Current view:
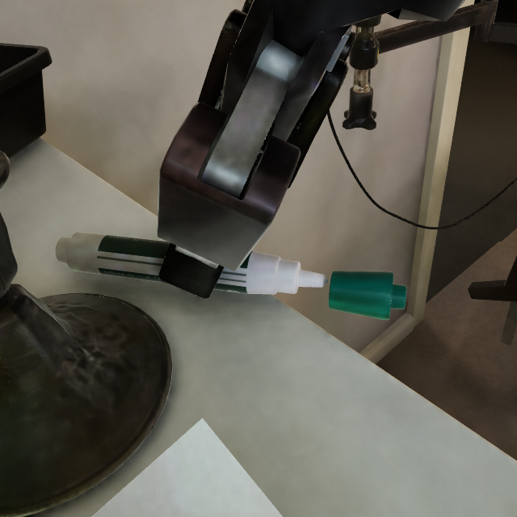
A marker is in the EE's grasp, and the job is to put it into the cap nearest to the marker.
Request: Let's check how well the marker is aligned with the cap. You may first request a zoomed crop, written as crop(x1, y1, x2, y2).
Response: crop(240, 230, 340, 330)
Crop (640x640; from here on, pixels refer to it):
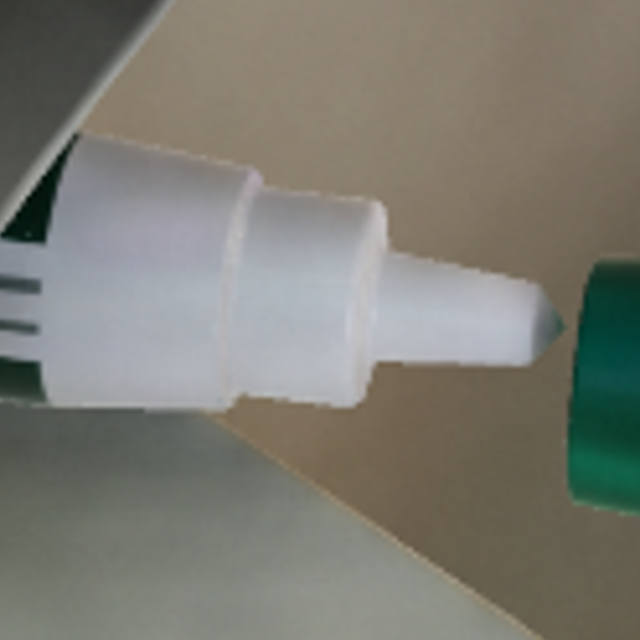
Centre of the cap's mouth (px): (581, 379)
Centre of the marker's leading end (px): (566, 328)
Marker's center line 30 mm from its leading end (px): (89, 270)
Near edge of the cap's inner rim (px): (572, 379)
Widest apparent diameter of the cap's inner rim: 214 px
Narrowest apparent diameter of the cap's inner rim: 18 px
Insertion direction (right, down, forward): [0.97, 0.09, -0.22]
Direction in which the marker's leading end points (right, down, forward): [0.97, 0.11, -0.20]
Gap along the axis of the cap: 1.2 mm
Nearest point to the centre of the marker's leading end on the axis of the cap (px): (562, 377)
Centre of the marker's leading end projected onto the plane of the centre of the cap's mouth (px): (586, 330)
